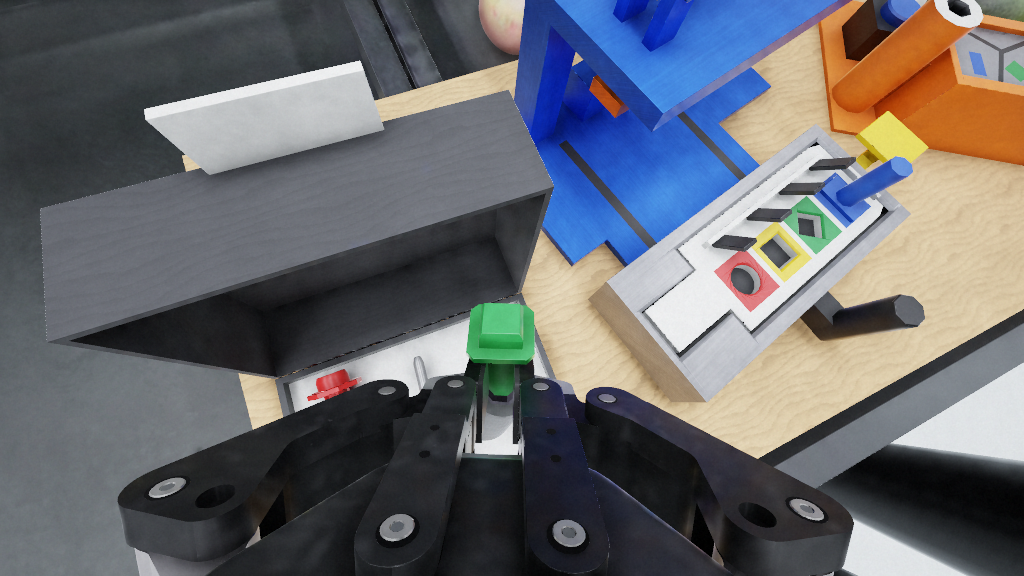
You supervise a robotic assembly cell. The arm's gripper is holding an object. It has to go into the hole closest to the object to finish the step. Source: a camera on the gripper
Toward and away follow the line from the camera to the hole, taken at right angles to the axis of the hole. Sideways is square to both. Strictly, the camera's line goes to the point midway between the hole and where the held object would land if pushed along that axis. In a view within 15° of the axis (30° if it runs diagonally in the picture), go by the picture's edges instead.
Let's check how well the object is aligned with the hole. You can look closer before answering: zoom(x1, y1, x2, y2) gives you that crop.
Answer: zoom(460, 320, 570, 430)
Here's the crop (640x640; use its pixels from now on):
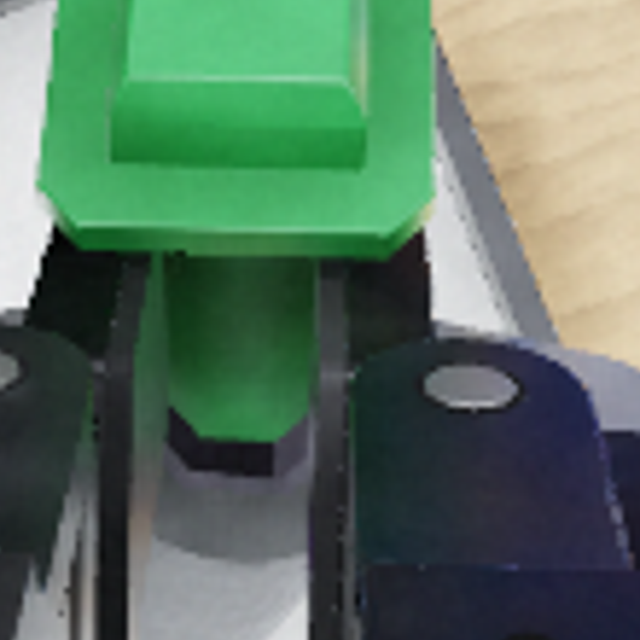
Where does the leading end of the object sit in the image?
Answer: [243, 358]
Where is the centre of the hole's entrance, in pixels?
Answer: [240, 367]
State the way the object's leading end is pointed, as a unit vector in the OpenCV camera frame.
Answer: [-0.02, 0.65, 0.76]
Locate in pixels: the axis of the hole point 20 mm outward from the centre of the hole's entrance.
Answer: [296, 270]
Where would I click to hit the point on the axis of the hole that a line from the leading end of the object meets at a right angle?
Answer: [247, 356]
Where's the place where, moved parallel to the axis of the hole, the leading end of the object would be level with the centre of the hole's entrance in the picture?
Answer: [237, 369]
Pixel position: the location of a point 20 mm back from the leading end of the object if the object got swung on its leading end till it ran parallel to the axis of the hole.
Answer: [300, 259]
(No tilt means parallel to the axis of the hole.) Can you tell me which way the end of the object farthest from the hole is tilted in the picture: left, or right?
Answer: Left
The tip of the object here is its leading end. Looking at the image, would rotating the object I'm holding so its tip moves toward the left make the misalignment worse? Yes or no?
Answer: No
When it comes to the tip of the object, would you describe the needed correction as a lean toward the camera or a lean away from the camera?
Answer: Away
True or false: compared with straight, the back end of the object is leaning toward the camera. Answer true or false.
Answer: false
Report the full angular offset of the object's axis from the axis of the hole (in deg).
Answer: 13.4
